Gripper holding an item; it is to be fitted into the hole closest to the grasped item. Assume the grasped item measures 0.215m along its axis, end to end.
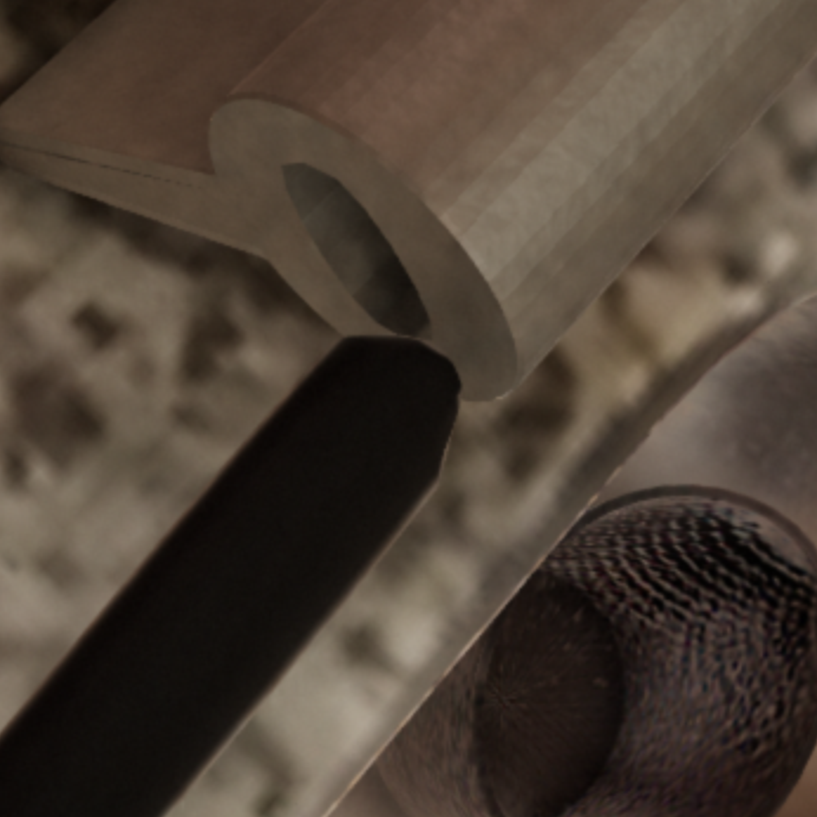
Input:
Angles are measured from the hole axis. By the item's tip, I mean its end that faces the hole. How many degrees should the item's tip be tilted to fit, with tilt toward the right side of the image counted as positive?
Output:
2°
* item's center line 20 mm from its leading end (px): (295, 522)
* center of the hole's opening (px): (357, 253)
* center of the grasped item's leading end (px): (421, 370)
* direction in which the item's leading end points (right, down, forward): [0.58, -0.53, 0.62]
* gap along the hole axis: 5 mm
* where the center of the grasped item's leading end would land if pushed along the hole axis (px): (457, 332)
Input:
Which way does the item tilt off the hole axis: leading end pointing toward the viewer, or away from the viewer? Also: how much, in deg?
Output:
away, 15 deg
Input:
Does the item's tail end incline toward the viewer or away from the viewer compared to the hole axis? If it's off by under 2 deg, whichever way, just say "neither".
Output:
toward
